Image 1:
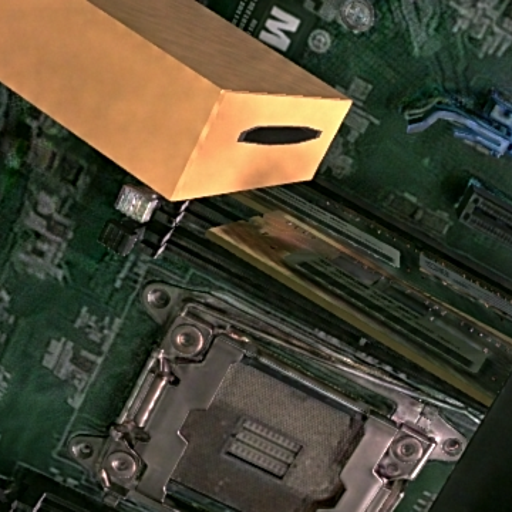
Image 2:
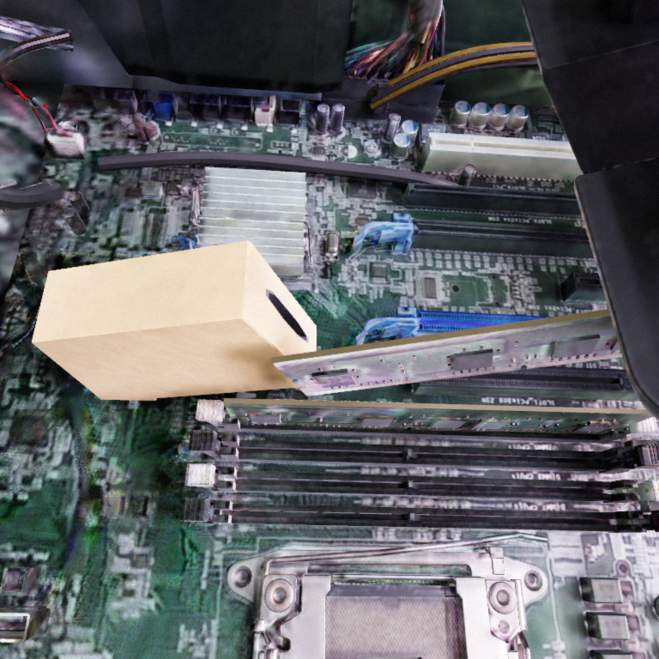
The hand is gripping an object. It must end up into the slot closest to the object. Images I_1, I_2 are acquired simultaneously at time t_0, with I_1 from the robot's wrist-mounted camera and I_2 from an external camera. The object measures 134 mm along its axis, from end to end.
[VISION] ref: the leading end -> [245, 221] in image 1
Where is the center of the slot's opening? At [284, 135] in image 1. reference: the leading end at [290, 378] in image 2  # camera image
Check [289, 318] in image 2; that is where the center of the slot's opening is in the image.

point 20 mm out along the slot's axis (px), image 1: [367, 189]
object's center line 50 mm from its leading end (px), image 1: [462, 349]
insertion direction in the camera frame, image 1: [-0.81, -0.55, 0.19]
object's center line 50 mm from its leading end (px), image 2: [482, 353]
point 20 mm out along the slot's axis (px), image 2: [357, 311]
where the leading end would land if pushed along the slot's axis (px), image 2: [284, 379]
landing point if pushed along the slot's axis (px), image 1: [238, 216]

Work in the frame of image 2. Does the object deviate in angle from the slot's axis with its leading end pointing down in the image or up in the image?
down

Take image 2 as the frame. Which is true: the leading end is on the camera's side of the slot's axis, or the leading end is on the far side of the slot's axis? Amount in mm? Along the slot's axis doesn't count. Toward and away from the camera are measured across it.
camera's side, 8.9 mm

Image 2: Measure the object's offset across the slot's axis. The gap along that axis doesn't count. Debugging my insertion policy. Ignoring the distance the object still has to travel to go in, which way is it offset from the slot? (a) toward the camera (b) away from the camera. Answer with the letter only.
a

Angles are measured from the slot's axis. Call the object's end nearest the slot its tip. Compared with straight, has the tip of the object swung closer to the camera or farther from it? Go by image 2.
closer

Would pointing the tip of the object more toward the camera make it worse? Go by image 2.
Yes

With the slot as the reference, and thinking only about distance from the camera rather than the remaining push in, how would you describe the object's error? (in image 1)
Further from the camera than the target

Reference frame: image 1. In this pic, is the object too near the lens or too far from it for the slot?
Too far
